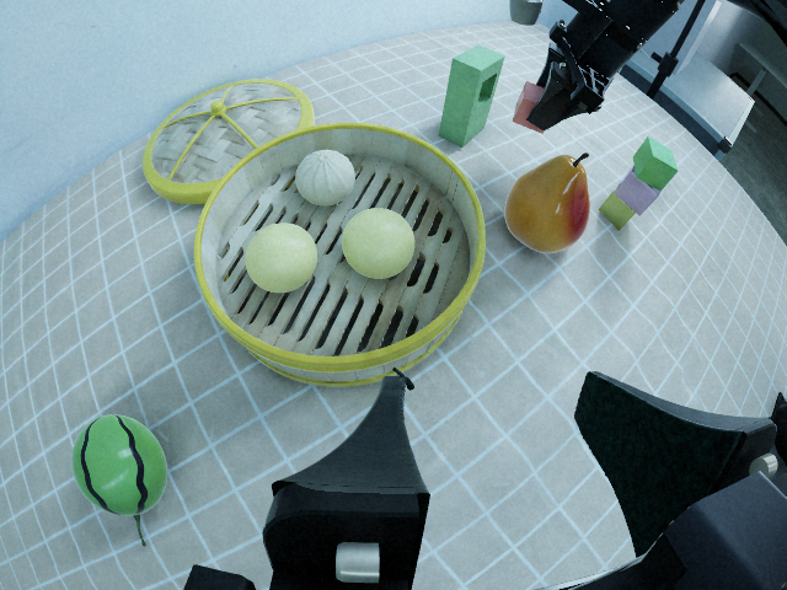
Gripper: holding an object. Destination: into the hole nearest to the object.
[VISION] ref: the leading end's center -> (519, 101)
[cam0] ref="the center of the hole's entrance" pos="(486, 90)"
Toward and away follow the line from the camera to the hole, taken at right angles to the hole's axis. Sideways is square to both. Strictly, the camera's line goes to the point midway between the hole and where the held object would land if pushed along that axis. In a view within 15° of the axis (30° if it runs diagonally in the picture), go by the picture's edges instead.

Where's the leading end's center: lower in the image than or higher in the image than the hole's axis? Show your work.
Leading end at (519, 101), hole at (486, 90)
Gap along the axis ≈ 37.7 mm
Pushed straight in, it lands at (487, 85)
Its miss has a component of 5.5 px up in the image
Scale that way ≈ 0.9 px/mm
Offset = 5.5 / 0.9 = 6.1 mm
So: Higher
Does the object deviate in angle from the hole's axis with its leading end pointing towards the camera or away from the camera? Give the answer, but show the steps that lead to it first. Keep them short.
If it were straight, the object would be seen about 78° from end-on
It's seen about 96° from end-on
Its tail end leans 96 - 78 = 18° away from the camera, so its leading end points towards the camera
So: Towards
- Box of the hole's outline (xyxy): [475, 72, 497, 109]
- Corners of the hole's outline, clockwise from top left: (482, 82), (497, 72), (490, 98), (475, 109)
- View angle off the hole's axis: 73°
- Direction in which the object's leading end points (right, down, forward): [-0.94, -0.34, 0.04]
